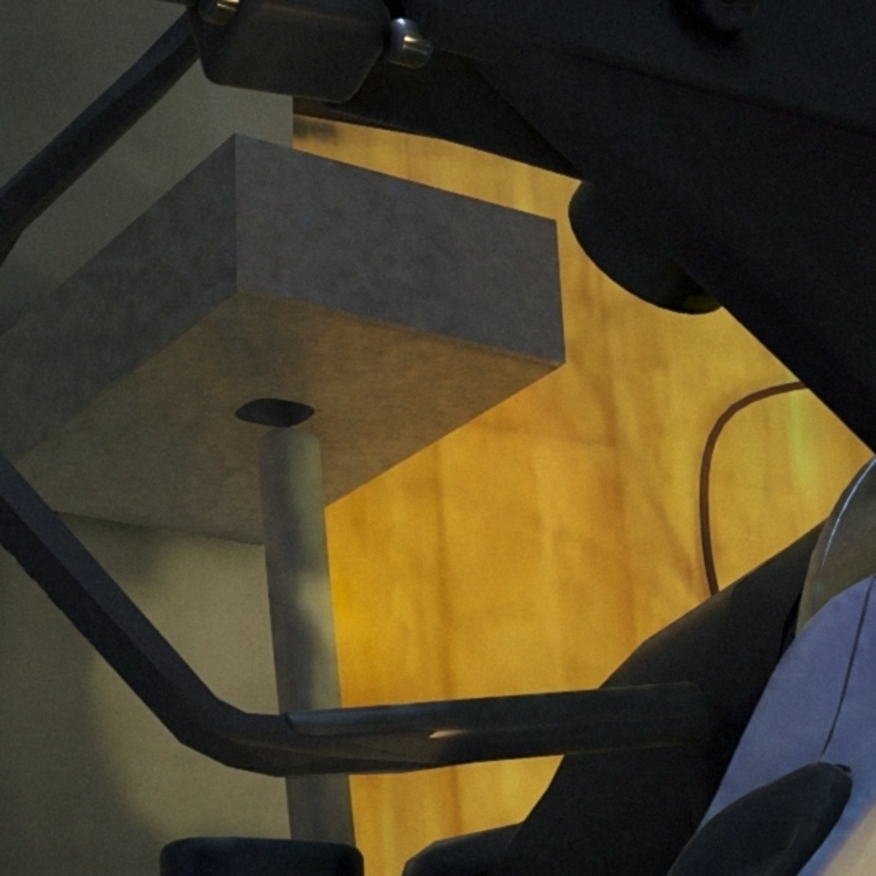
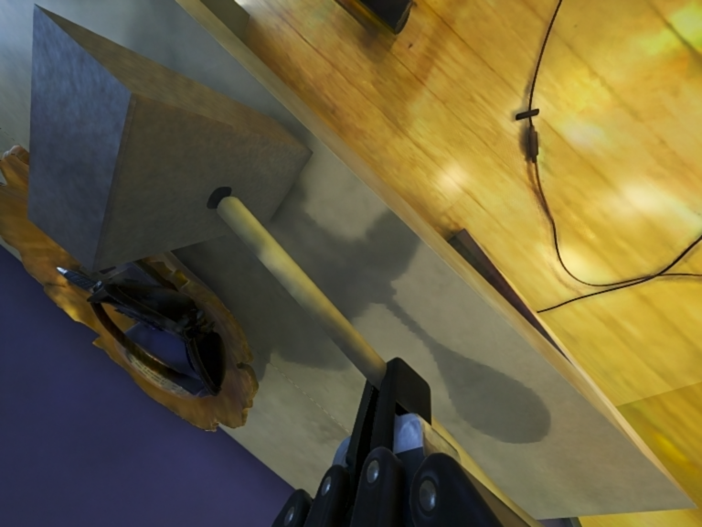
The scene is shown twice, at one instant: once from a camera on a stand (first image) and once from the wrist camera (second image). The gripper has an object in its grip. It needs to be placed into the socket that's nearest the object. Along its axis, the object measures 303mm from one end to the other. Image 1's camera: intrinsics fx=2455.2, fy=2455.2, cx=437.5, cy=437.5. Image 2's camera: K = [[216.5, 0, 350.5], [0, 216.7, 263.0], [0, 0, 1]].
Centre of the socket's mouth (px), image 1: (274, 412)
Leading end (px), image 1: (287, 438)
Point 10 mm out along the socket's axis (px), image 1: (275, 463)
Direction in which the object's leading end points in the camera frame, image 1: [-0.10, -0.87, 0.48]
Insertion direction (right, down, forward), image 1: [-0.04, -0.93, 0.37]
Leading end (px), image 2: (226, 204)
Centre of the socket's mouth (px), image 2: (219, 197)
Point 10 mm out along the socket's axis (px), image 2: (235, 212)
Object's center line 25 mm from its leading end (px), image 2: (261, 242)
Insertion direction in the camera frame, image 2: [-0.74, -0.68, -0.06]
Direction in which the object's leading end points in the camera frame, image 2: [-0.68, -0.73, 0.06]
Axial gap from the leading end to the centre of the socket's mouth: 0.0054 m
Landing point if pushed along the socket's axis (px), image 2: (217, 196)
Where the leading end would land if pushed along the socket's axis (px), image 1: (286, 410)

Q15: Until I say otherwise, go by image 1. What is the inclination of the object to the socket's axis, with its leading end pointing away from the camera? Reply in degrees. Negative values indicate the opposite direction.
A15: 7.4

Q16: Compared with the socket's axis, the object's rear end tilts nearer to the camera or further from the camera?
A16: Nearer

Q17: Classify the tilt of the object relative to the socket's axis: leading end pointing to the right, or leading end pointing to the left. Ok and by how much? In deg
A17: Left, 3.0 deg

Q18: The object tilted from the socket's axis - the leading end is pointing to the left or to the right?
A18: Left

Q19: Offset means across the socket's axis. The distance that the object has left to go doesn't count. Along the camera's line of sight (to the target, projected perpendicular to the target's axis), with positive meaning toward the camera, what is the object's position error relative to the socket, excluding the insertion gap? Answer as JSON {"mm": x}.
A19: {"mm": 1.0}

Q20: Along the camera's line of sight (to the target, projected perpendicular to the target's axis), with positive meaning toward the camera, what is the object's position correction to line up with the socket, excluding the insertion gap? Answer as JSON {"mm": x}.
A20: {"mm": -1.0}
